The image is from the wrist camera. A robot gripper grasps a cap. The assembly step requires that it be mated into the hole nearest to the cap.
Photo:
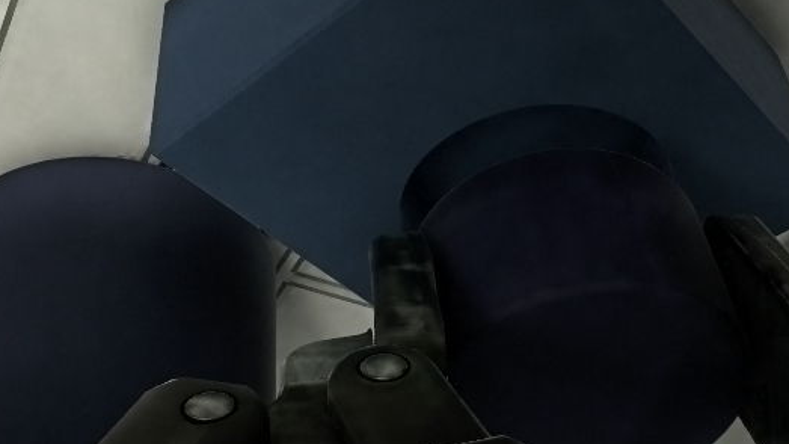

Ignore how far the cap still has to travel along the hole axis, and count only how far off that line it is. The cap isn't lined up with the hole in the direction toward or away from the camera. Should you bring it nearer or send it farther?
Farther

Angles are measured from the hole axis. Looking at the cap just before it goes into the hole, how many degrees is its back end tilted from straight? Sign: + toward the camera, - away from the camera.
+5°

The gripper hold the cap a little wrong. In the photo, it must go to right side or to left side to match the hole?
Left side

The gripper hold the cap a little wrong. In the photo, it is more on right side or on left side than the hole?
Right side

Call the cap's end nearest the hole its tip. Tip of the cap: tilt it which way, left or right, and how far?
2° to the right

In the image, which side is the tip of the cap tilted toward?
Left
